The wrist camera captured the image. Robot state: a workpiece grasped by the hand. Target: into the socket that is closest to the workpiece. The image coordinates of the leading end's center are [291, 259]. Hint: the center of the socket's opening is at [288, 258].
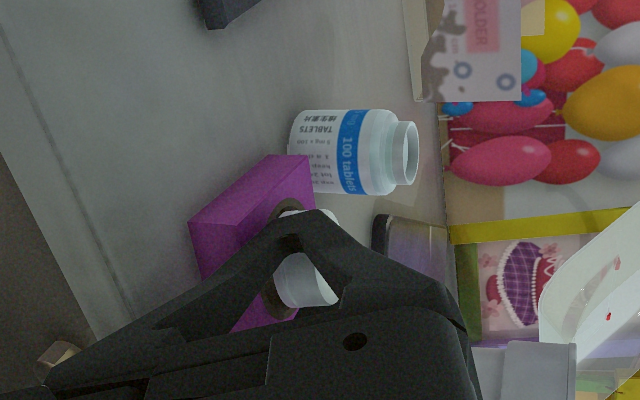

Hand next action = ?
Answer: Tilt the workpiece's back end 8° down in the image, pivoting on its leading end. Shift the workpiece 2.1 mm away from the camera. Then guide it straight in.
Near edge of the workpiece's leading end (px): [270, 256]
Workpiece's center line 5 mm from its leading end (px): [307, 258]
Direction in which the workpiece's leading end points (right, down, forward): [-0.94, 0.09, 0.34]
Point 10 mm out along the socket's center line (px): [319, 261]
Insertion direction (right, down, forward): [-0.92, -0.04, 0.39]
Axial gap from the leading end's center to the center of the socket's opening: 2.2 mm
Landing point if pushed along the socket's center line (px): [284, 258]
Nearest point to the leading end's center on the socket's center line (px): [294, 258]
